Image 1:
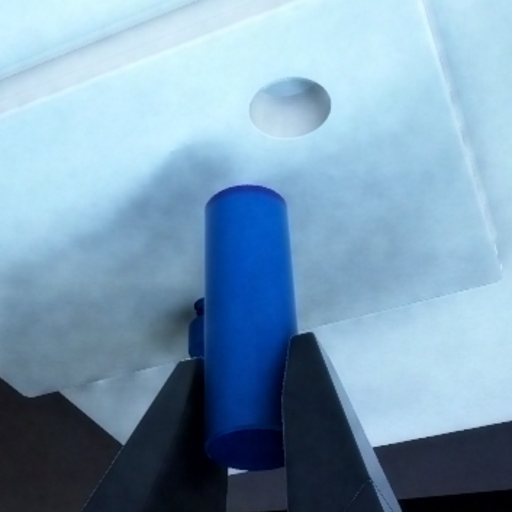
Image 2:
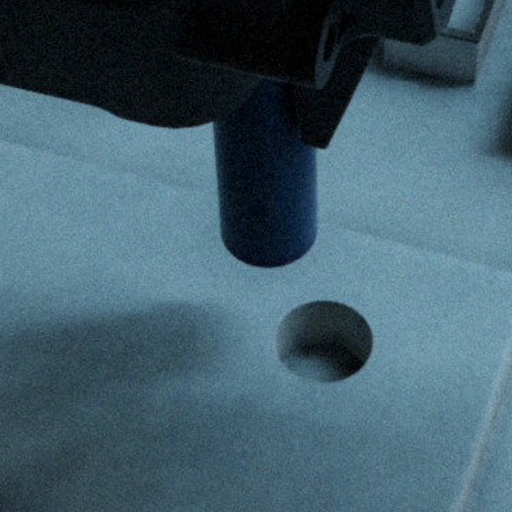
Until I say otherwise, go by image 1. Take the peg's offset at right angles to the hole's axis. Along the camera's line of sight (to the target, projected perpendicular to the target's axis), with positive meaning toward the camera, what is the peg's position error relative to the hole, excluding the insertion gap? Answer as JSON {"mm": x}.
{"mm": -1.0}
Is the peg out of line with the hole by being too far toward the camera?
No
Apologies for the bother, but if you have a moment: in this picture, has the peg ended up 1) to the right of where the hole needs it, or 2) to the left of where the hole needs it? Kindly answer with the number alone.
2
